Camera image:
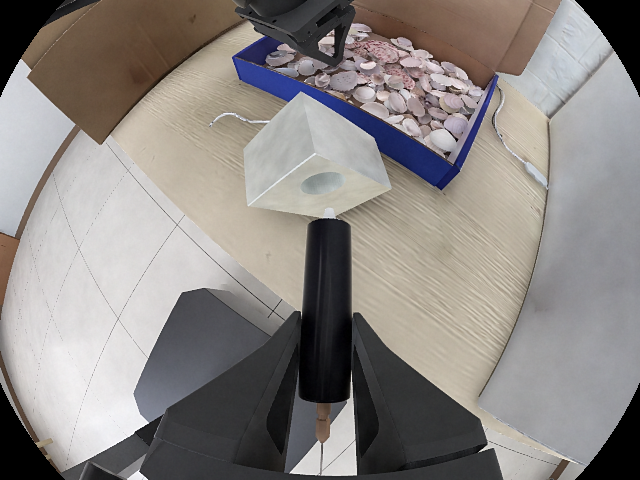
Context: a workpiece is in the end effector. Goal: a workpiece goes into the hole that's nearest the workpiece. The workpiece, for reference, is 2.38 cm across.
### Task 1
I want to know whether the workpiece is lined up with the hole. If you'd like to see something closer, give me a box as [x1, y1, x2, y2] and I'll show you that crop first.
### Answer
[190, 140, 460, 410]
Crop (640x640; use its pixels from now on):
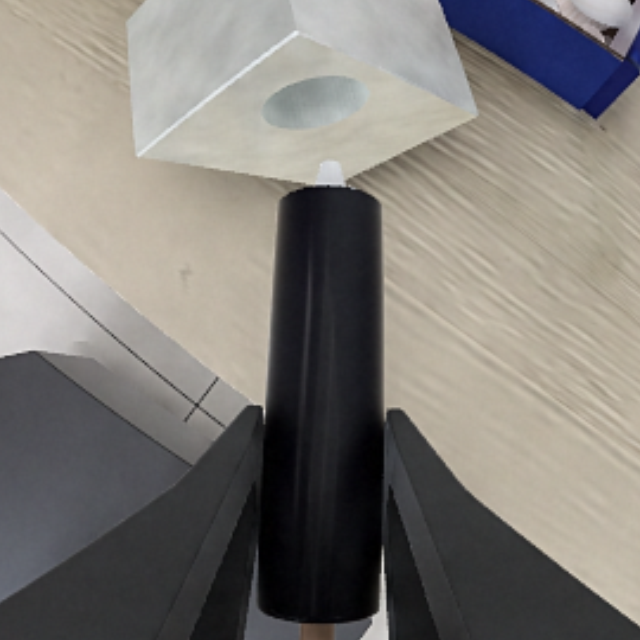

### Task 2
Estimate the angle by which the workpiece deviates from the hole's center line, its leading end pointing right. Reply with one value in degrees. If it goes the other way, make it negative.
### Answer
11

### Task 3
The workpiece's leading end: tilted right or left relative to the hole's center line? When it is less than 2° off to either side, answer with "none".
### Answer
Right

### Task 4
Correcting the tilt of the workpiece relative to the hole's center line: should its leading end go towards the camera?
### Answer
Yes

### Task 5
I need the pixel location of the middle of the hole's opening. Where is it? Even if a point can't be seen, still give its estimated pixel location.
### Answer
(315, 104)

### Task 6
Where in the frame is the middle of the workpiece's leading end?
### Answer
(330, 165)

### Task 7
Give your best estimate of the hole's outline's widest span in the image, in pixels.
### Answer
109

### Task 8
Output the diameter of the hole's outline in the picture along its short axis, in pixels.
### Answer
49

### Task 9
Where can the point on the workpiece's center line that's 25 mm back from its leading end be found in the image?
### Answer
(328, 265)

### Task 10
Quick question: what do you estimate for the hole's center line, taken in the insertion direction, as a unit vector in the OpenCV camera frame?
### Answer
[-0.19, -0.95, 0.24]

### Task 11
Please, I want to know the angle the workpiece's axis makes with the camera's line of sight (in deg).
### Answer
59

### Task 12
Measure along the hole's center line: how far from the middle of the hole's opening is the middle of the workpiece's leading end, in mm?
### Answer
16.1 mm

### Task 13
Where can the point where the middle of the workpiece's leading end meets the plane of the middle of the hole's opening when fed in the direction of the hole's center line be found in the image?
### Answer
(317, 105)

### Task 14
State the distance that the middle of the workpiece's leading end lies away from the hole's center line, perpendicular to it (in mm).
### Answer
0.5
